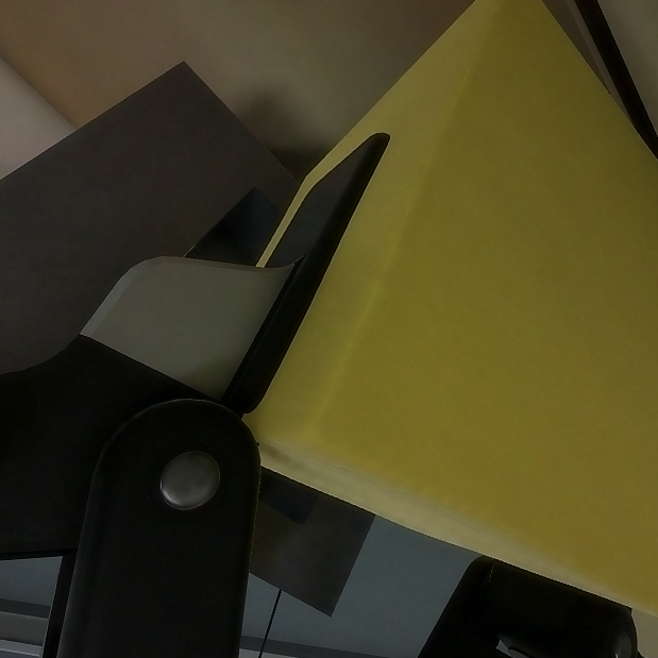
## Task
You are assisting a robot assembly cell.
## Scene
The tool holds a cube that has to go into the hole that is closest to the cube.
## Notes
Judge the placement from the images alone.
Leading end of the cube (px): [356, 353]
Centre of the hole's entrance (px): [277, 349]
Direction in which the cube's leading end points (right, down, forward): [-0.56, 0.15, 0.81]
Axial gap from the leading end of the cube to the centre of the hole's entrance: 20.1 mm
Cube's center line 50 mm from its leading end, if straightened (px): [554, 306]
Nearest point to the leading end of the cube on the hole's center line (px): [318, 336]
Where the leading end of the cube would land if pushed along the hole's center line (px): [312, 363]
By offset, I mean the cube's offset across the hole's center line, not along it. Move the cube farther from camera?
No
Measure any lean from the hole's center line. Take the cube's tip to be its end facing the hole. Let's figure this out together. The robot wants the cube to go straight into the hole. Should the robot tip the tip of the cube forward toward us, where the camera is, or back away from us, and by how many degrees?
Forward toward us, 5 degrees.
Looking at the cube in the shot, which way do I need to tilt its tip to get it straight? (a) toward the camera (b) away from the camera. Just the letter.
a
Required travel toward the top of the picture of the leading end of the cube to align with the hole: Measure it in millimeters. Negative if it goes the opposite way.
6.0
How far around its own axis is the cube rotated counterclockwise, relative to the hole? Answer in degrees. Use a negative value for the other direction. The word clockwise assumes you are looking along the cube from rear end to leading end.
9
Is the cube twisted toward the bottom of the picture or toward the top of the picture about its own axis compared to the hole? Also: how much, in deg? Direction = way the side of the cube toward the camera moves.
Down, 9°
